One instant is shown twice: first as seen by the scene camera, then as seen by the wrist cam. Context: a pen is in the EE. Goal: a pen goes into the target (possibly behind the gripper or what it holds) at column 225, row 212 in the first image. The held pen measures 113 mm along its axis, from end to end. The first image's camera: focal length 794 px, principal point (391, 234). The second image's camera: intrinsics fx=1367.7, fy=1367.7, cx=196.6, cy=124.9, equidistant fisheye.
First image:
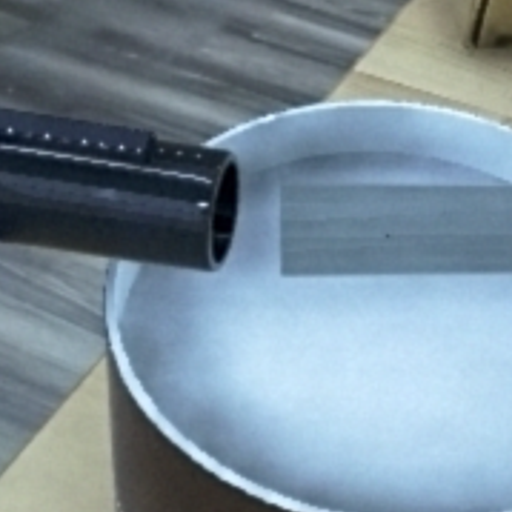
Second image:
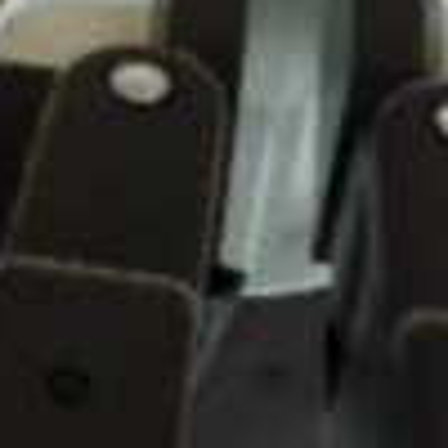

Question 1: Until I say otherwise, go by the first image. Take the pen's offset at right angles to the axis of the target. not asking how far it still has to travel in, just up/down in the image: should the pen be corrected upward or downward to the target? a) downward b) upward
b

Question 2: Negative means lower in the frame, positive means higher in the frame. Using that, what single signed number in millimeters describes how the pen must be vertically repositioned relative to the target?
+1.0 mm

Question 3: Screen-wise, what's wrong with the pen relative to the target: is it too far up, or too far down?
It's too far down on the screen.

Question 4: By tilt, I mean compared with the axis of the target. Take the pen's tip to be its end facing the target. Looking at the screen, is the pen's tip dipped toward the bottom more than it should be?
Yes

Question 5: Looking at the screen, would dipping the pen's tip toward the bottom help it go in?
No

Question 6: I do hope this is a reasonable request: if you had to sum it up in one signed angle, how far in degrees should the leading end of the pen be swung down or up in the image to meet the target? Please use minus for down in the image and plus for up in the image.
+9°

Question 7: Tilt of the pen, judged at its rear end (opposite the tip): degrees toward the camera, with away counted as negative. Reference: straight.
-8°

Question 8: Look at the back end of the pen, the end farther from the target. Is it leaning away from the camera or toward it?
Away

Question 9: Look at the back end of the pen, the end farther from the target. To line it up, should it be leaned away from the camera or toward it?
Toward it

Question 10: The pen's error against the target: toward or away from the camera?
Toward
